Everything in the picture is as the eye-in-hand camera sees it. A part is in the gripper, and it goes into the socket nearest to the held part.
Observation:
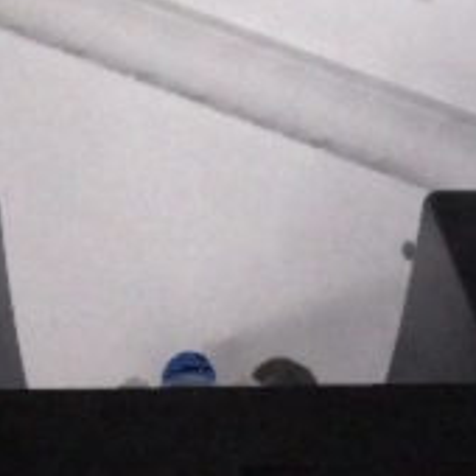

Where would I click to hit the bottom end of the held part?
(188, 380)

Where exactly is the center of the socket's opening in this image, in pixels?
(283, 402)

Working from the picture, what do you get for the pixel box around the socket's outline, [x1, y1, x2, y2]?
[256, 371, 310, 435]

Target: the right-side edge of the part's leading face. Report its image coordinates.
(215, 380)

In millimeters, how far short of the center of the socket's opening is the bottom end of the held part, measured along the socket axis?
Unclear when looking along the axis: roughly 0 to 14 mm. A look from the side would help.

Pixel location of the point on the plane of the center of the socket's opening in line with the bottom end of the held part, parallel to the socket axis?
(186, 373)

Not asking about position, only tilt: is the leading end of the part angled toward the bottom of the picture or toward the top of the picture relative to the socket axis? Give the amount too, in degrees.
Hard to tell from this view: probably between 24 deg up and 15 deg down. I'd look again from closer, or from another side.

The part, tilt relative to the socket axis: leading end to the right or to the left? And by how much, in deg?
Hard to tell from this view: probably between 29 deg left and 17 deg right. I'd look again from closer, or from another side.

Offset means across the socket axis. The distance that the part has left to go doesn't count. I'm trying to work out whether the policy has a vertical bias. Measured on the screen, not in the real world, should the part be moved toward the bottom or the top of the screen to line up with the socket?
Bottom

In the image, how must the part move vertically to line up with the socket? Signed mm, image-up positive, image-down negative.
-4 mm

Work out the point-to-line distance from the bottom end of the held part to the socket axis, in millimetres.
16 mm

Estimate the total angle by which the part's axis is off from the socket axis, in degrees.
11 deg
